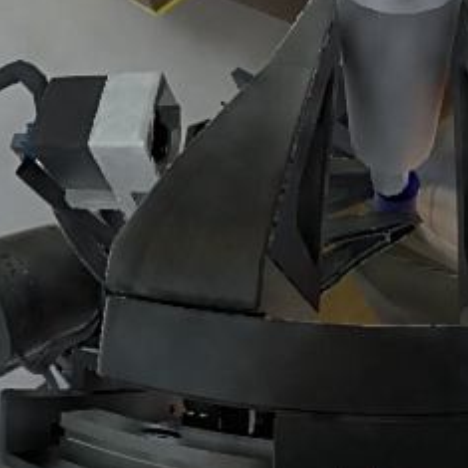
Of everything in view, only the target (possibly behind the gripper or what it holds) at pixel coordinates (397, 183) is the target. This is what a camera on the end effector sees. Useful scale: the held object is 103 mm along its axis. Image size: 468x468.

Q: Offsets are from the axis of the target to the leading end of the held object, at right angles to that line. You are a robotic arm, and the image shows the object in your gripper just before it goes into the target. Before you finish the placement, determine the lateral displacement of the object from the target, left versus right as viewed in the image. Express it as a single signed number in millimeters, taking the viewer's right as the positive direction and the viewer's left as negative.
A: -3.3 mm

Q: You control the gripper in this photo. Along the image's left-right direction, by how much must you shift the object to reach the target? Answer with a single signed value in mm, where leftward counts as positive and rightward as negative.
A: -3.3 mm

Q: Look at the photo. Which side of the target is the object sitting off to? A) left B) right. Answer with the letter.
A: A

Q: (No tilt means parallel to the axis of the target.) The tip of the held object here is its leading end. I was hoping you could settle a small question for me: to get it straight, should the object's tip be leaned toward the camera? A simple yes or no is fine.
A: Yes

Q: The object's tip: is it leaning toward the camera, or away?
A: away

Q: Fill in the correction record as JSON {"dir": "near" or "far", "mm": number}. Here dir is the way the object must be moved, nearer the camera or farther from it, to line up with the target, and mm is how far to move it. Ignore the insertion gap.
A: {"dir": "far", "mm": 4.3}

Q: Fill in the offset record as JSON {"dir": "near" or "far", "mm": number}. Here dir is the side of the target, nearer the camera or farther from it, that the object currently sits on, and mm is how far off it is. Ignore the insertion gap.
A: {"dir": "near", "mm": 4.3}
